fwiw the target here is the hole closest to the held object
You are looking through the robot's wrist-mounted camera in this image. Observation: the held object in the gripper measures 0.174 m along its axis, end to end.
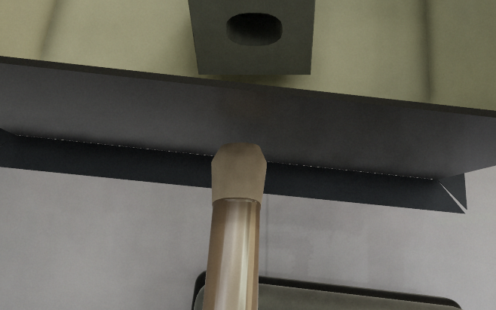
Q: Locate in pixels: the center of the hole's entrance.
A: (254, 29)
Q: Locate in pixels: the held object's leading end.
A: (240, 148)
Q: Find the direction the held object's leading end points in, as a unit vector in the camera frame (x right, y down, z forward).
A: [0.02, -0.62, 0.79]
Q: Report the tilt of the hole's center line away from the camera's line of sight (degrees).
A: 35
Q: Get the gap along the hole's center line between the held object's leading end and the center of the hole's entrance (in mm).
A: 54.0
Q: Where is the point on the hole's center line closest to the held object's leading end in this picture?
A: (246, 134)
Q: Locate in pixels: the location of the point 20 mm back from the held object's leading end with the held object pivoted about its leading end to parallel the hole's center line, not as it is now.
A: (235, 207)
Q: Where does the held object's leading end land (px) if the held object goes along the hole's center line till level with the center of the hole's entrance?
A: (248, 42)
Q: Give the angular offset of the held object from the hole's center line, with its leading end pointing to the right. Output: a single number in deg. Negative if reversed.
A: -1
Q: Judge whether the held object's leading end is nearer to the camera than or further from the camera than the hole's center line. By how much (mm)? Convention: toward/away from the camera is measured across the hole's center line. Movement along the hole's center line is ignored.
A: 6.4 mm further
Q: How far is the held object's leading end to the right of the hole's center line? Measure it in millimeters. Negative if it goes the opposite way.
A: -1.6
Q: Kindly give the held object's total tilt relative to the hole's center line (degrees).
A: 1
